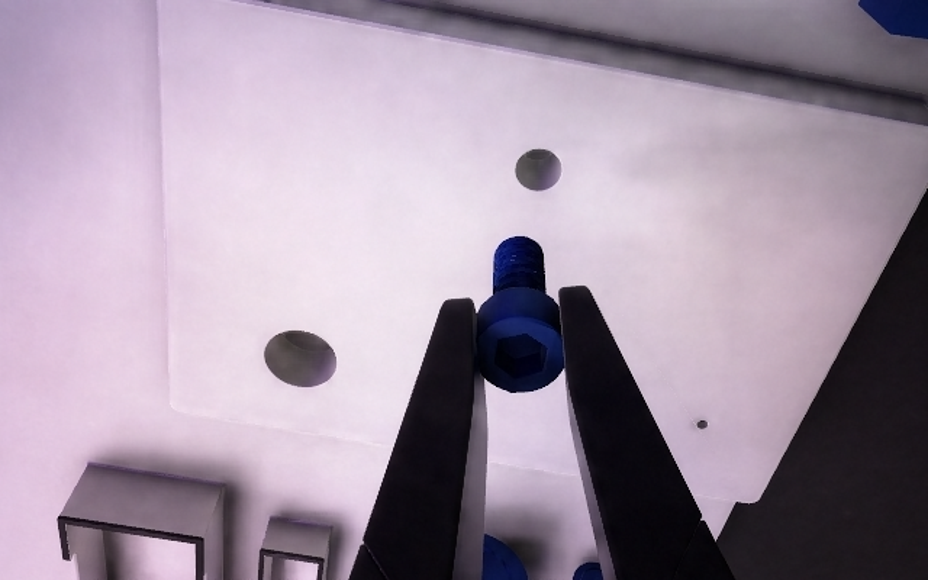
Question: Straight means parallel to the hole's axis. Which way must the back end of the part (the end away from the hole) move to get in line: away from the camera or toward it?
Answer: Away from the camera

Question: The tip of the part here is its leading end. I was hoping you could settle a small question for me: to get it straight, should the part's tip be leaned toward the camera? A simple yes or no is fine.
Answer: Yes

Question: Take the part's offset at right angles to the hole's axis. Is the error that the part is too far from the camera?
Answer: No

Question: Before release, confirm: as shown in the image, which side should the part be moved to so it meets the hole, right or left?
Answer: Right

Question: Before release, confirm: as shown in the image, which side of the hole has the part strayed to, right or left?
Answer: Left

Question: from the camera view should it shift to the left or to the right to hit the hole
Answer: to the right
